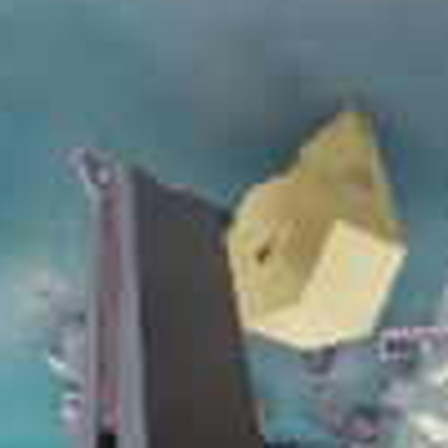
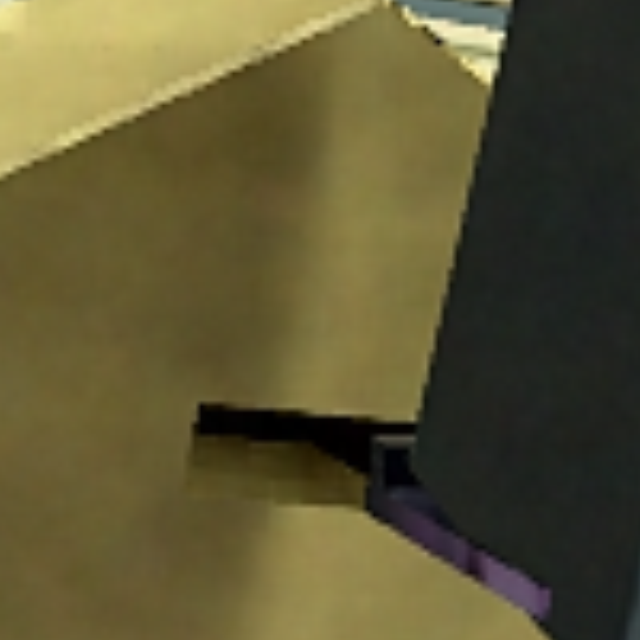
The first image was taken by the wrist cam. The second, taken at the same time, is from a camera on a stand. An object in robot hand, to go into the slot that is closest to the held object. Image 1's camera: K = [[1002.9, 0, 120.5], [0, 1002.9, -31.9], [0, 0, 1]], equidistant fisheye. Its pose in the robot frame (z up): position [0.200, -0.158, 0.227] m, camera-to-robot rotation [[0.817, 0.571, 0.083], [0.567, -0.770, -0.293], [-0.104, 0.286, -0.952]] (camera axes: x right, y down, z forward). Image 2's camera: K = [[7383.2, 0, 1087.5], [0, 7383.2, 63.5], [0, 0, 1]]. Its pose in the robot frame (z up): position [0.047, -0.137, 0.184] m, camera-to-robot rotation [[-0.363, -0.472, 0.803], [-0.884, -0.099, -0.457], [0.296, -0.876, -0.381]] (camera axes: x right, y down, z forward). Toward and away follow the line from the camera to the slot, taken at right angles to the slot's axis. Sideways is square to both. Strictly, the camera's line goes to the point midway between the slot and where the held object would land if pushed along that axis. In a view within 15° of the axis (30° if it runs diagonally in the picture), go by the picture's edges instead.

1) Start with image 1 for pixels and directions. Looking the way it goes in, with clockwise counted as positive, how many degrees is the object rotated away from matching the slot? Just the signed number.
-4

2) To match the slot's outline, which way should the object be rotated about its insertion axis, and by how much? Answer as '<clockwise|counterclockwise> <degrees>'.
clockwise 4

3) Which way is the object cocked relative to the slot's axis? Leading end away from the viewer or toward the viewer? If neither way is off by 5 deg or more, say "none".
none

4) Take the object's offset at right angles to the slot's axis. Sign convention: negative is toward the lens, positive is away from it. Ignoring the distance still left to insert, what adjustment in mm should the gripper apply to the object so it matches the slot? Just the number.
1.8

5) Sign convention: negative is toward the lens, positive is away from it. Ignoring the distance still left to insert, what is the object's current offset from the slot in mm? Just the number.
-1.8
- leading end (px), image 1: [217, 233]
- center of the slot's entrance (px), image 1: [272, 244]
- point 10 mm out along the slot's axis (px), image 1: [234, 228]
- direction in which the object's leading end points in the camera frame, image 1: [0.80, 0.45, 0.40]
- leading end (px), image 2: [486, 474]
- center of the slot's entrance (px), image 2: [312, 459]
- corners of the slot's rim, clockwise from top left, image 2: [196, 403], [441, 424], [427, 514], [181, 495]
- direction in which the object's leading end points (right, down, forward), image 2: [-0.43, -0.16, 0.89]
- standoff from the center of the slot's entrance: 14.3 mm
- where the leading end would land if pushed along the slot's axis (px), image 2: [344, 391]
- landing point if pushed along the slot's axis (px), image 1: [274, 256]
